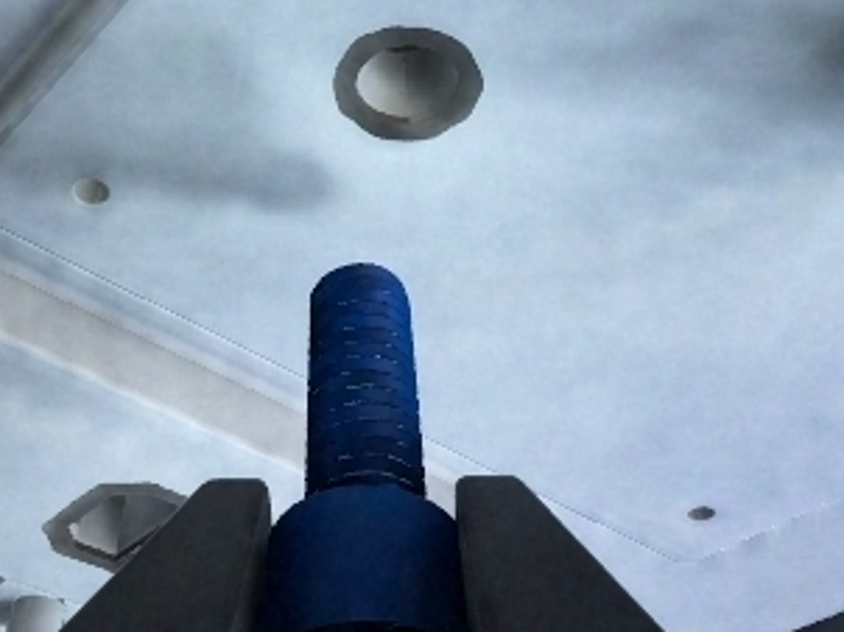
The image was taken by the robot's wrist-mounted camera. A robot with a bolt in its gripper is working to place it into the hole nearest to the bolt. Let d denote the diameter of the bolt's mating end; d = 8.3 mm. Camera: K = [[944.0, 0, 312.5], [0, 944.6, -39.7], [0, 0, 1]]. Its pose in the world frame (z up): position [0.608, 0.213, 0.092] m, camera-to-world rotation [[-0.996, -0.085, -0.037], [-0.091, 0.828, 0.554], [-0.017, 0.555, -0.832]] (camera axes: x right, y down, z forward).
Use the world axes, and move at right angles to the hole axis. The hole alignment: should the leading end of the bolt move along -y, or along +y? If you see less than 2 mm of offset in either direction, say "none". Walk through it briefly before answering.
Move right ≈ 5.1 mm, along [-0.98, -0.17, 0.00]
Move farther from the camera ≈ -12.9 mm, along [-0.17, 0.98, 0.00]
y: 5.1 × -0.17 + -12.9 × 0.98 = -13.5 mm
Answer: -y
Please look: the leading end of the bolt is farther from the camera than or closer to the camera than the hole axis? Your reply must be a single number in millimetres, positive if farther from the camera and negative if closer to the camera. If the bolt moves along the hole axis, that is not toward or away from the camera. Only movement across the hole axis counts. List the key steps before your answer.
Leading end at (359, 301), hole at (407, 86)
Gap along the axis ≈ 11.7 mm
Pushed straight in, it lands at (356, 193)
Its miss has a component of 104.5 px farther from the camera
Scale that way ≈ 8.13 px/mm
Offset = 104.5 / 8.13 = 12.9 mm
Answer: 12.9
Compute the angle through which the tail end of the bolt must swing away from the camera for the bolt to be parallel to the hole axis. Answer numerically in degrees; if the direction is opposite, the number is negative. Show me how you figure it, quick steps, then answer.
Leading end at (359, 301)
20 mm back along its center line: (365, 539)
If it were straight, that would be at (367, 563)
The difference has a component of 20.4 px closer to the camera
At about 7.56 px/mm, that's 20.4 / 7.56 = 2.7 mm
Its tail end leans asin(2.7 / 20) = 8° that way, so its leading end points farther from the camera
Answer: 8
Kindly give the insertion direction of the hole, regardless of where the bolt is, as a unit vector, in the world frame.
[0.00, 0.00, -1.00]
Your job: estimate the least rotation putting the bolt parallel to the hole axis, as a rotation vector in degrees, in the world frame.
[-8, -1, 0]
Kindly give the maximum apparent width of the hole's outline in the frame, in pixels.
104 px
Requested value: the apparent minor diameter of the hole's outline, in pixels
78 px
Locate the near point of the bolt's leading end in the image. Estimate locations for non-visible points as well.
(356, 262)
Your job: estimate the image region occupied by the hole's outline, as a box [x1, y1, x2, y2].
[356, 45, 459, 123]
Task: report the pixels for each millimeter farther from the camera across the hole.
8.9
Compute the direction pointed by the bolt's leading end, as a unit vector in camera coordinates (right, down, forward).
[0.03, -0.44, 0.90]
